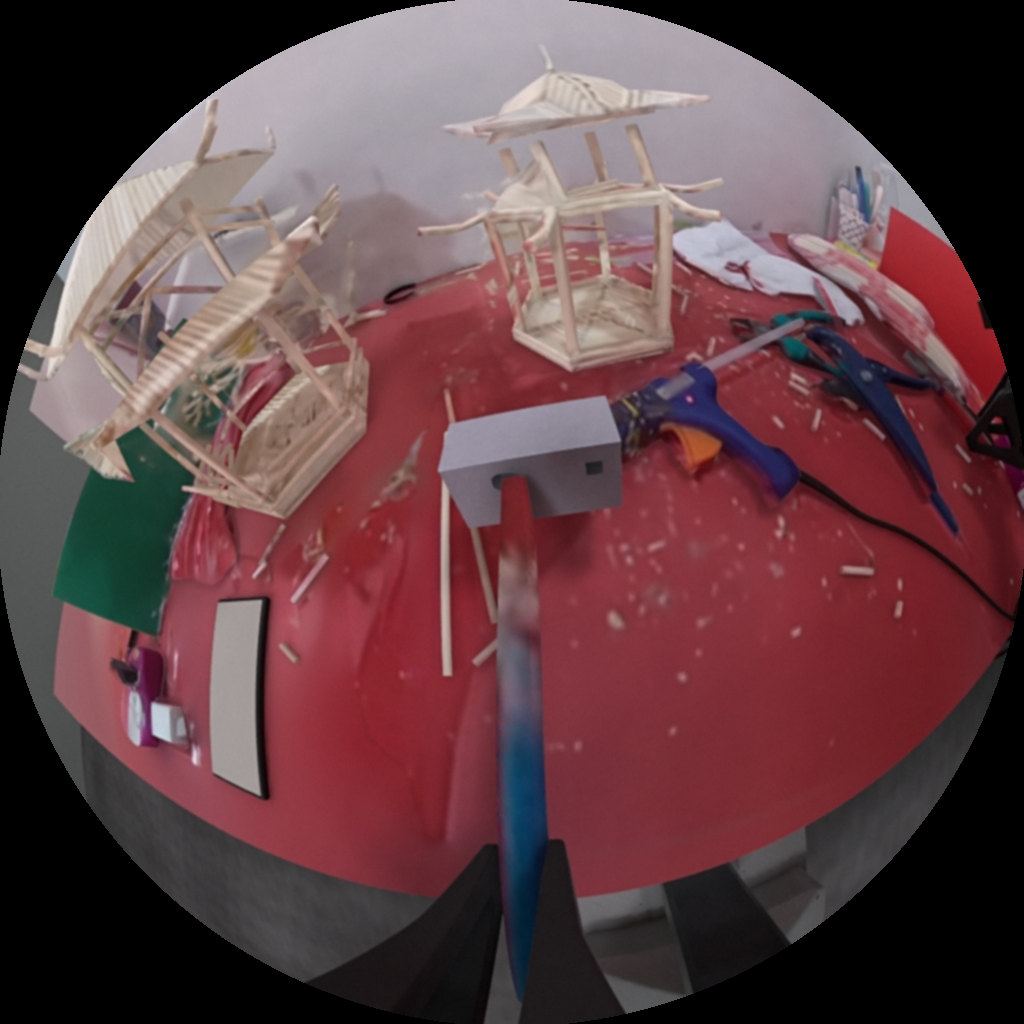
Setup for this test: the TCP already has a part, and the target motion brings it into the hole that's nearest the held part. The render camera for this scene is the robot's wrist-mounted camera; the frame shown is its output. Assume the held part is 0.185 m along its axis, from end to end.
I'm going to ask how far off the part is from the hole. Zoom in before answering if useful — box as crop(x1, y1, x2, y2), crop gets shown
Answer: crop(420, 430, 590, 600)
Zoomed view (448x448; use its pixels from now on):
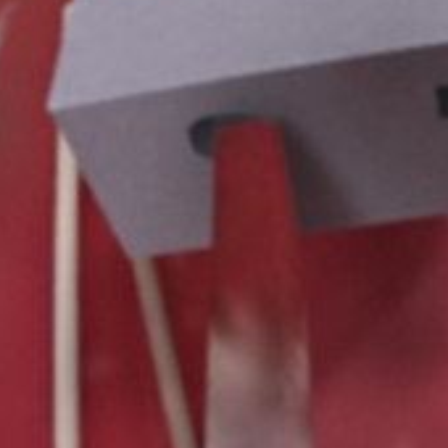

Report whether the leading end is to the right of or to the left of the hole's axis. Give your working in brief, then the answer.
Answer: Leading end at (248, 139), hole at (227, 136)
Gap along the axis ≈ 4.2 mm
Pushed straight in, it lands at (249, 119)
Its miss has a component of 21.0 px to the right
Scale that way ≈ 6.81 px/mm
Offset = 21.0 / 6.81 = 3.1 mm
Answer: Right

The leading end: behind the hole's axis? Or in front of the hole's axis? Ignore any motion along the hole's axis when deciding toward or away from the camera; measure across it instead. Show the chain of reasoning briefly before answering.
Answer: Leading end at (248, 139), hole at (227, 136)
Gap along the axis ≈ 4.2 mm
Pushed straight in, it lands at (249, 119)
Its miss has a component of 17.8 px toward the viewer
Scale that way ≈ 4.84 px/mm
Offset = 17.8 / 4.84 = 3.7 mm
Answer: In front

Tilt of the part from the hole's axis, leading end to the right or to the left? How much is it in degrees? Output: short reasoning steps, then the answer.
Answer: Leading end at (248, 139)
30 mm back along its center line: (257, 326)
If it were straight, that would be at (246, 315)
The difference has a component of 12.1 px to the right
At about 8.11 px/mm, that's 12.1 / 8.11 = 1.5 mm
Its rear end leans asin(1.5 / 30) = 3° that way, so its leading end points to the left
Answer: 3 degrees left

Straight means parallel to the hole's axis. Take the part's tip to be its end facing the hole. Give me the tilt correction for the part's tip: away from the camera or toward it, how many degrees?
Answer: Away from the camera, 5°

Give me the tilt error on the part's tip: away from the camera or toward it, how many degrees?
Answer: Toward the camera, 5°
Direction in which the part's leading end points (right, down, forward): [-0.03, -0.82, 0.57]
